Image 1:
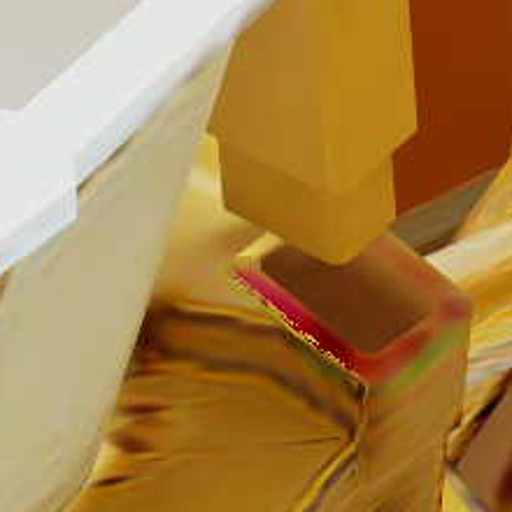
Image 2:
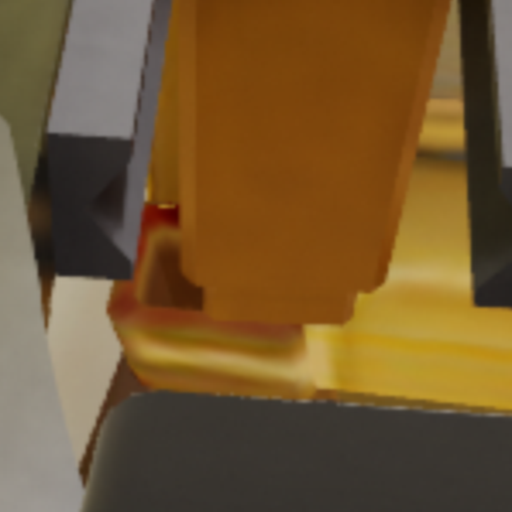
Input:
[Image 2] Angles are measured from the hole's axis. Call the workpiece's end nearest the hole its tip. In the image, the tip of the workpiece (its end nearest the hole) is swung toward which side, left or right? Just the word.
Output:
left
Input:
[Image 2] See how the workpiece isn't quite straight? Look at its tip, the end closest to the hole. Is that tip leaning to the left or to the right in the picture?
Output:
Left
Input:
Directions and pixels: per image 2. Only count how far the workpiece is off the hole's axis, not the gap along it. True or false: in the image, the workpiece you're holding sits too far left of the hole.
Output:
False
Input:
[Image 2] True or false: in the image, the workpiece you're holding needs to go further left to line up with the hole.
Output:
True
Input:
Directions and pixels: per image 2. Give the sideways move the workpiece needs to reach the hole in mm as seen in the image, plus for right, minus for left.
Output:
-10.9 mm
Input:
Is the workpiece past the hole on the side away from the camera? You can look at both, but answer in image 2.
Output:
No
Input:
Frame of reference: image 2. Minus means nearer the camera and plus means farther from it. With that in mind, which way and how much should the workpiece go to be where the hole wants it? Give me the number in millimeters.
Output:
+8.0 mm
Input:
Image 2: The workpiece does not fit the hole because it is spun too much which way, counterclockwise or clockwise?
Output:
counterclockwise
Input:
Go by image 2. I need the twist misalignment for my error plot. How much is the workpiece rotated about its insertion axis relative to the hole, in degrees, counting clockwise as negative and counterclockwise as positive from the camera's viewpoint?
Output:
8°
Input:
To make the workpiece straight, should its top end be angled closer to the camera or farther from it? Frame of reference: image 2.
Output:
It should be angled farther from the camera.
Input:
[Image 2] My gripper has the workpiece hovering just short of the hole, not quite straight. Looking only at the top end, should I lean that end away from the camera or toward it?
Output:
Away from the camera.
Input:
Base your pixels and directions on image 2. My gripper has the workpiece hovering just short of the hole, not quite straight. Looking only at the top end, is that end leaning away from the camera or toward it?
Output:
Toward the camera.
